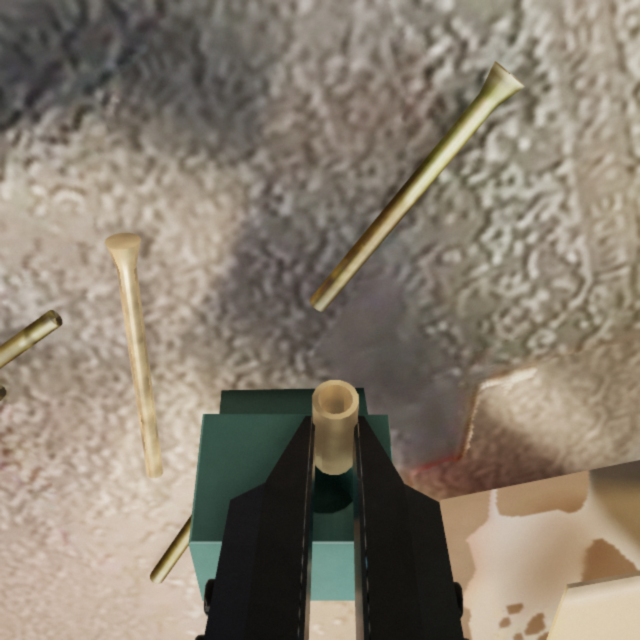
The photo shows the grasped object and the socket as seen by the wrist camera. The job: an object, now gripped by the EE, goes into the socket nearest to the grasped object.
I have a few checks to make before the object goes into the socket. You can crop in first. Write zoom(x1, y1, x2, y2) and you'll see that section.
zoom(220, 350, 430, 560)
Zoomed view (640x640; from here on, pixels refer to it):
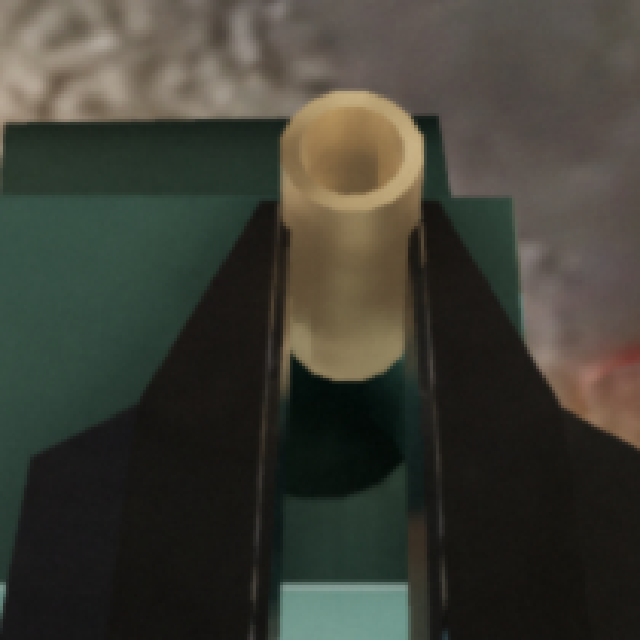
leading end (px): (347, 323)
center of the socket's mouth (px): (317, 401)
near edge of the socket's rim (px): (311, 499)
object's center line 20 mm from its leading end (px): (351, 156)
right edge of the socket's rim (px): (425, 407)
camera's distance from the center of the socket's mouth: 15.5 cm
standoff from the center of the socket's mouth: 2.7 mm
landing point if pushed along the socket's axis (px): (346, 345)
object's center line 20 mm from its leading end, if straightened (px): (359, 144)
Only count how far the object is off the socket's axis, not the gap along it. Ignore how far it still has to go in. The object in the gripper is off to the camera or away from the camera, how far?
Away from the camera, 4.3 mm.
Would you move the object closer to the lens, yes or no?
Yes
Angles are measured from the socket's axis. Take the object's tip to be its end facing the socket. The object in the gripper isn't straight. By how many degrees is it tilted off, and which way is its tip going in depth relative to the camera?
3°, tip away from the camera
